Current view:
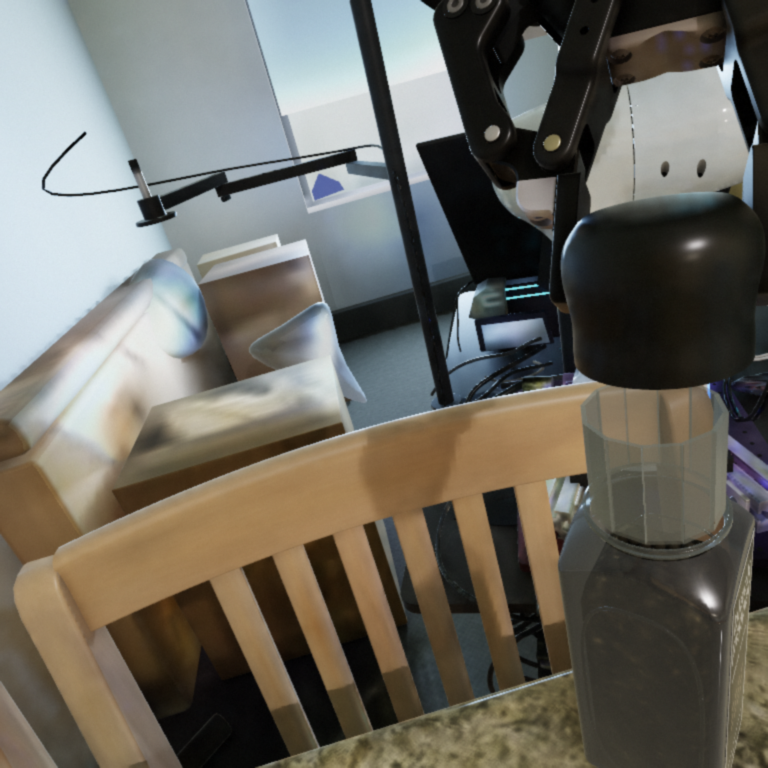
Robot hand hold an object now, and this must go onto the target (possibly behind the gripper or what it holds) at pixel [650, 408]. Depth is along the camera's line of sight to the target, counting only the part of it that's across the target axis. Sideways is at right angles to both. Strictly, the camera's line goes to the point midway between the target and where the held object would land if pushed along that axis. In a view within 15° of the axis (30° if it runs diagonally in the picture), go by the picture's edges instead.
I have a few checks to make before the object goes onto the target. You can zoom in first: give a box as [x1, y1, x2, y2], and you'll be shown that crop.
[418, 200, 768, 550]
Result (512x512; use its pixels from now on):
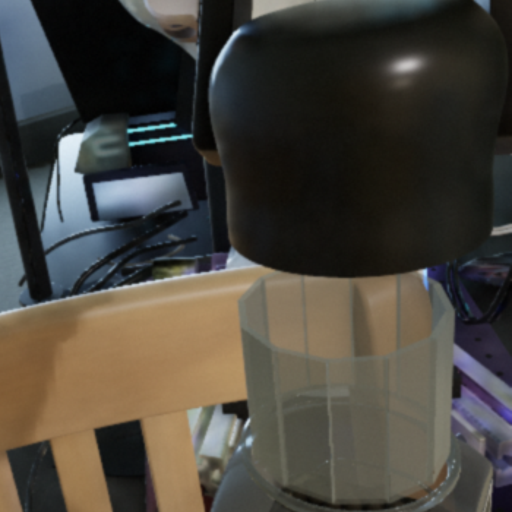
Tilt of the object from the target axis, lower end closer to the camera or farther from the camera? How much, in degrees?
4° closer
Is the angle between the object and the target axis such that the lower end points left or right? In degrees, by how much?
0°
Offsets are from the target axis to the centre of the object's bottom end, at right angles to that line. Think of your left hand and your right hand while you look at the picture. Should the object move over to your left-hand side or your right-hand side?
It should move over to the left-hand side.
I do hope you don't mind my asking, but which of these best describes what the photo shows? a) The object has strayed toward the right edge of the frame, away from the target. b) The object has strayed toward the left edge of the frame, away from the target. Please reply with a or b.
a
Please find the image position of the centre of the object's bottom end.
(352, 225)
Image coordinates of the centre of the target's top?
(339, 305)
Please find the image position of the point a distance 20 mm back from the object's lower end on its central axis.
(349, 127)
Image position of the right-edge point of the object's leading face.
(492, 218)
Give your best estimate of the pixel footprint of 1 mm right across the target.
5.3
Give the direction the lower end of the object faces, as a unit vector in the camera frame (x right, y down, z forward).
[0.22, 0.90, 0.38]
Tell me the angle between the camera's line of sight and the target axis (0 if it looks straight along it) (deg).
58
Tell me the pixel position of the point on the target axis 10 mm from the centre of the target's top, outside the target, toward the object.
(338, 263)
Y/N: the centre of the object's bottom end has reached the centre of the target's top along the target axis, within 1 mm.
No
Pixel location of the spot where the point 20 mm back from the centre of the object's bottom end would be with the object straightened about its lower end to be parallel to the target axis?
(350, 130)
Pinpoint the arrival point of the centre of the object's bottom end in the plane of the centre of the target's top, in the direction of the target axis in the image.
(354, 303)
